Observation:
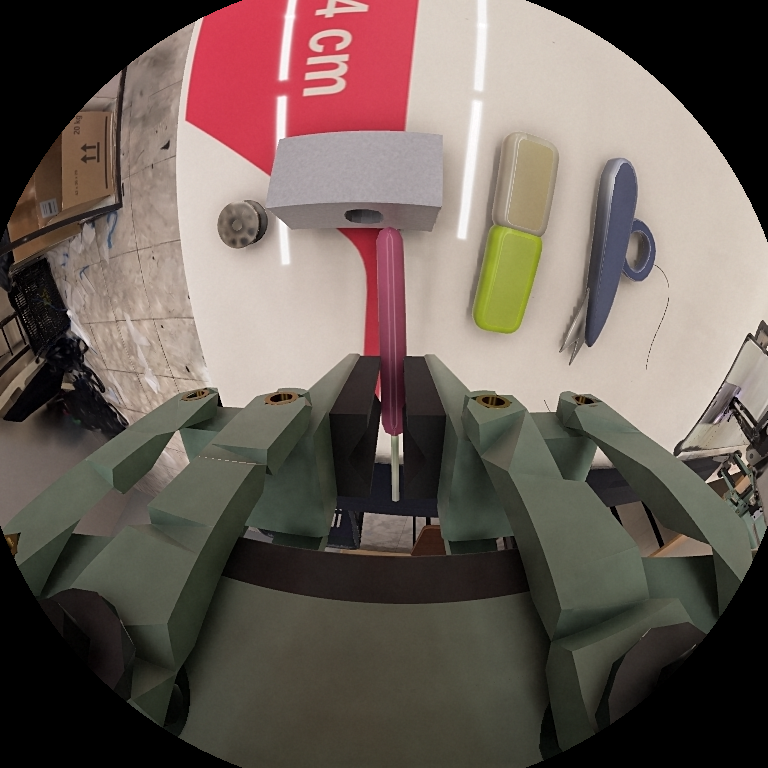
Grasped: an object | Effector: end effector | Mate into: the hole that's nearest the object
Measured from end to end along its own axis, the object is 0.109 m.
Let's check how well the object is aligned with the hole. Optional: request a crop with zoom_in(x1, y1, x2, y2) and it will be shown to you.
zoom_in(320, 140, 480, 300)
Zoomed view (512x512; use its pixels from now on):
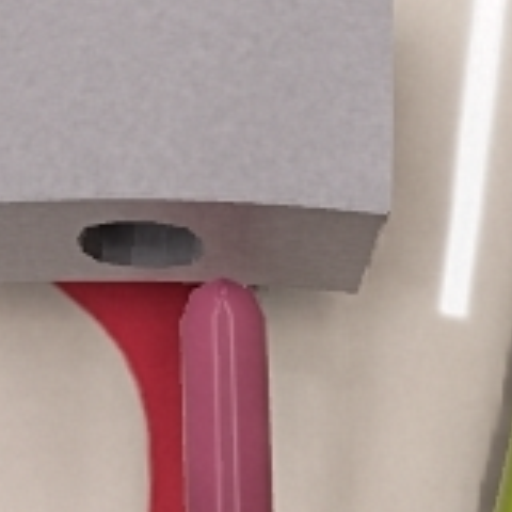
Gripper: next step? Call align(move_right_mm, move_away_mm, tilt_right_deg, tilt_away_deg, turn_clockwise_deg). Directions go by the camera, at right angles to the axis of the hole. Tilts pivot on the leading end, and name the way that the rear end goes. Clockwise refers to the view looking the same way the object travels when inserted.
align(-10.0, 4.3, -5, 2, 0)
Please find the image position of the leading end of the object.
[222, 281]
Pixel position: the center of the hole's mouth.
[141, 245]
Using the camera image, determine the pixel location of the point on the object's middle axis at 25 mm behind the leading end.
[228, 484]
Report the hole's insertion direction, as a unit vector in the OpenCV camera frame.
[0.06, -0.98, -0.20]
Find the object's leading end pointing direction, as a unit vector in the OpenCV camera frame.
[-0.03, -0.98, -0.17]
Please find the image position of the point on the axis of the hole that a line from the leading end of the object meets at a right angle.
[137, 287]
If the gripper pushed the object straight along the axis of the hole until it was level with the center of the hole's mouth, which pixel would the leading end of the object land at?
[225, 238]
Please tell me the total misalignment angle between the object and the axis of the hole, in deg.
5°
